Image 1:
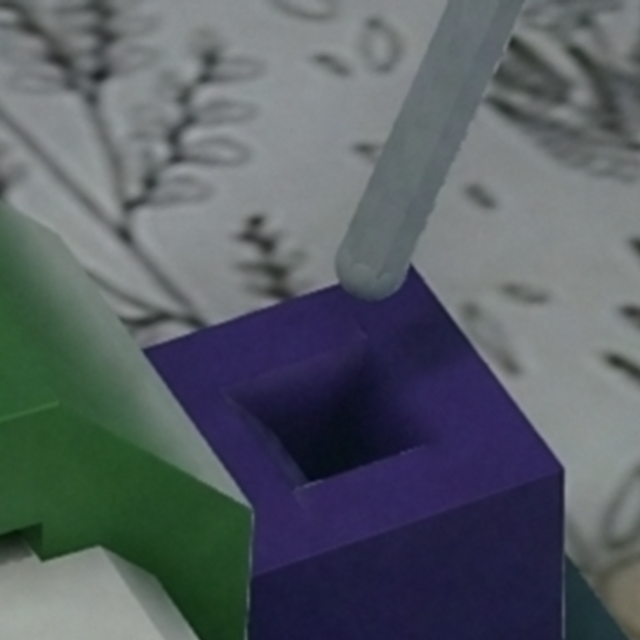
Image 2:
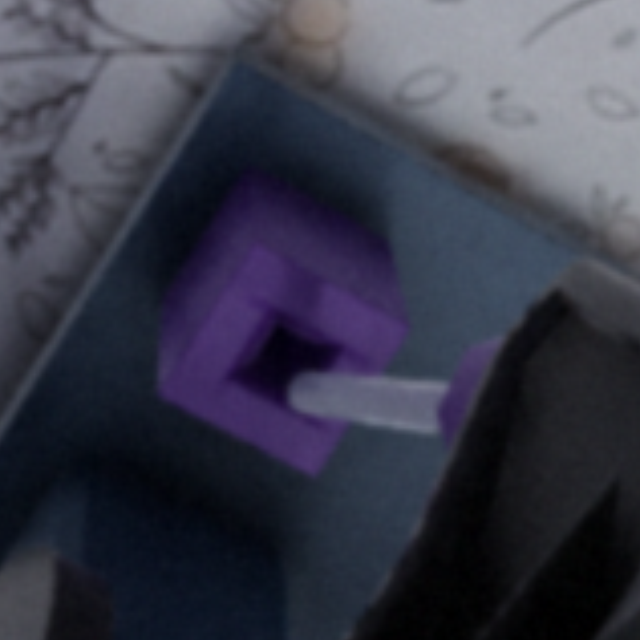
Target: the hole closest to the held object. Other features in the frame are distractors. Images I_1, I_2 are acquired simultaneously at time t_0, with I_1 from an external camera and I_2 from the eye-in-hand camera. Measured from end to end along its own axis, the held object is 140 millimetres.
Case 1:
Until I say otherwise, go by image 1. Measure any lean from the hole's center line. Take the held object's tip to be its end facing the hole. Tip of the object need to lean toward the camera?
No
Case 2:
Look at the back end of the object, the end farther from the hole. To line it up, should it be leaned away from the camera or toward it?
Toward it
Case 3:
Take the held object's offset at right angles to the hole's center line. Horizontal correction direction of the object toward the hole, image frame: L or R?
L
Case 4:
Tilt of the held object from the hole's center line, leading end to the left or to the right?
Left
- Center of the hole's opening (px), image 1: (330, 414)
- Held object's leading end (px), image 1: (357, 293)
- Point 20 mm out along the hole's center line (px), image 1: (327, 211)
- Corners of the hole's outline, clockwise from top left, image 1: (228, 391), (364, 345), (432, 437), (294, 484)
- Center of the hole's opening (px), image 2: (285, 361)
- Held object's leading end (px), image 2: (303, 391)
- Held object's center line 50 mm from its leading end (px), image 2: (413, 405)
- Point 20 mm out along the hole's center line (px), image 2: (291, 423)
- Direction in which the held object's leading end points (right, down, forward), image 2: [-0.35, 0.21, 0.91]
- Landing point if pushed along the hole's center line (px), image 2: (299, 355)
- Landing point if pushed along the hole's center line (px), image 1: (358, 417)
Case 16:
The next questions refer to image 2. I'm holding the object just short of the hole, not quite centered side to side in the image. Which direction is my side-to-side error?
Rightward.
